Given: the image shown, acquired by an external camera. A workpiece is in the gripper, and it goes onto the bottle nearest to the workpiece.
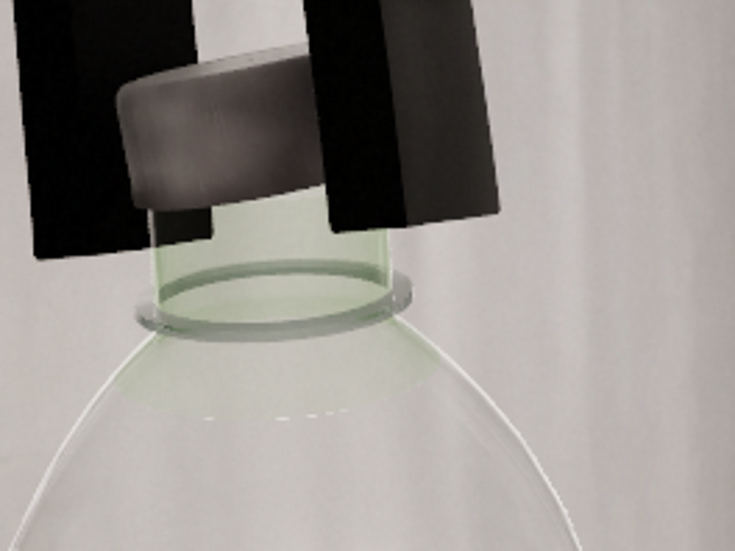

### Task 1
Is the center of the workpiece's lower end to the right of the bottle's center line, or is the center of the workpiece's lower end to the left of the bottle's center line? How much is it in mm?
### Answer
Right, 1 mm
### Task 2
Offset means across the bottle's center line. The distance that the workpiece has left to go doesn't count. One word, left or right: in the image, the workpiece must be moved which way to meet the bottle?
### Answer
left
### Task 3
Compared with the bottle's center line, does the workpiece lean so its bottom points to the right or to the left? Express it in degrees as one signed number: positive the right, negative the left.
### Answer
8.1
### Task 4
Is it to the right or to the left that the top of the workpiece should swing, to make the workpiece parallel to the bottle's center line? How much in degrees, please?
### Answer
Right, 8.1 degrees
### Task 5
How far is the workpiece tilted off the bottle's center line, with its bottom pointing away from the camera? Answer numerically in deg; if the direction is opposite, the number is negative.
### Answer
-1.3
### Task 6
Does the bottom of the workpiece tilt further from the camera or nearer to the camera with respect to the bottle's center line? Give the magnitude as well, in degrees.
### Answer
Nearer, 1.3 degrees
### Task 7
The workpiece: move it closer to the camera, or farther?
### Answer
Farther
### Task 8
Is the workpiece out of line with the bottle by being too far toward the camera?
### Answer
Yes
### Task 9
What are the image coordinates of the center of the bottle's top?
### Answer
(273, 288)
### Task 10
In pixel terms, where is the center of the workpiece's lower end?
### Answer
(273, 173)
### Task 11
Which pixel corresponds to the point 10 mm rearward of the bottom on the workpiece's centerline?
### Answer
(253, 71)
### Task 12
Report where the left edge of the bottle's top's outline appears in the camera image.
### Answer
(132, 297)
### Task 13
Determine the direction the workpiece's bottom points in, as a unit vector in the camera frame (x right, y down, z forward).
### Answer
[0.19, 0.98, 0.05]
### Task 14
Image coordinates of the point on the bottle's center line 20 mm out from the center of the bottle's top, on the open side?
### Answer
(262, 89)
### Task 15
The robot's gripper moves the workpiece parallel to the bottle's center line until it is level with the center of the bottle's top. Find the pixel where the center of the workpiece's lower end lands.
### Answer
(280, 300)
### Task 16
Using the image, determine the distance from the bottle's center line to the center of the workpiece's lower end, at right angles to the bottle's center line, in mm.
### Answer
5 mm
